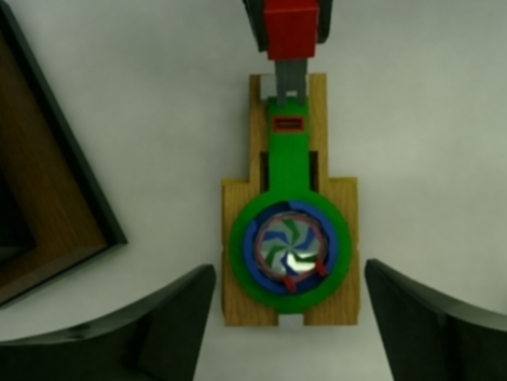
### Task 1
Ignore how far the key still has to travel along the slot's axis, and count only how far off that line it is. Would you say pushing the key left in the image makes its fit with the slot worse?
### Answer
No
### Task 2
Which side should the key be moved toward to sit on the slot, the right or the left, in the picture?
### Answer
left
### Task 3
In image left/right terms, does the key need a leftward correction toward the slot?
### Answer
Yes
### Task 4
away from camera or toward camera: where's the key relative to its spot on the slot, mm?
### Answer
toward camera, 4.5 mm
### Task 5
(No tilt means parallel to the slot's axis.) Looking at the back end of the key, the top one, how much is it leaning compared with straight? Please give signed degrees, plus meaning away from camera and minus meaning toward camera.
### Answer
+17°
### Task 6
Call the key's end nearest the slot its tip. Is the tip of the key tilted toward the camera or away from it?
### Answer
toward
